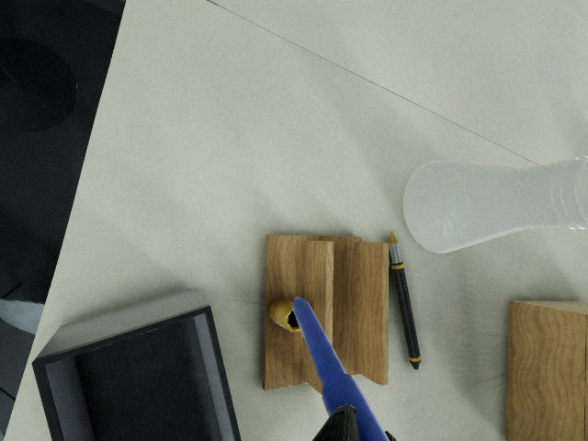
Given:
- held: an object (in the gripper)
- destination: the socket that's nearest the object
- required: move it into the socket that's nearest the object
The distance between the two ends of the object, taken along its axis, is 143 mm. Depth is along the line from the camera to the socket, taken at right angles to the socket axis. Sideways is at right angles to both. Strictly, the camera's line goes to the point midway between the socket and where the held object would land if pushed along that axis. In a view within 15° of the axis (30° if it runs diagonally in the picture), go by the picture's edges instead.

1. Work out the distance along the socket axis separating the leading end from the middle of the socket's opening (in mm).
4
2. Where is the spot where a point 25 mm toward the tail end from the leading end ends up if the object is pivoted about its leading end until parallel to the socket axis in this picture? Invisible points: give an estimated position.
(315, 305)
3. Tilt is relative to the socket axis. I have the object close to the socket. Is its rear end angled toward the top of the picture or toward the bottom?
Bottom
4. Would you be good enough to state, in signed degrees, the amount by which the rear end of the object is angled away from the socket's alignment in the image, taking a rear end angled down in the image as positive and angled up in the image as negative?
+16°
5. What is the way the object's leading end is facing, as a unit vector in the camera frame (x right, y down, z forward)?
[-0.16, -0.14, 0.98]
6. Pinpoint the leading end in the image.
(297, 298)
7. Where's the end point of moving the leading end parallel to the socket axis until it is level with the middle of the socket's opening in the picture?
(294, 297)
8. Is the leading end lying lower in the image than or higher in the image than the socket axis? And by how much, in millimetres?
12 mm higher
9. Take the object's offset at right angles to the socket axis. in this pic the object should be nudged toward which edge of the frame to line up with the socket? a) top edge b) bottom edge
b
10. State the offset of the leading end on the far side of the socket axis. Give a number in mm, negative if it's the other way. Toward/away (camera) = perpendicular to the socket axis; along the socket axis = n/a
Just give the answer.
-8
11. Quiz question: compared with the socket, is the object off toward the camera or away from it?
Toward it
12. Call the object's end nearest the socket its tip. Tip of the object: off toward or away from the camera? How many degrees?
Away, 10°
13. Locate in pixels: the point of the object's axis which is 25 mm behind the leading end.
(304, 313)
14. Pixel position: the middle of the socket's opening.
(296, 318)
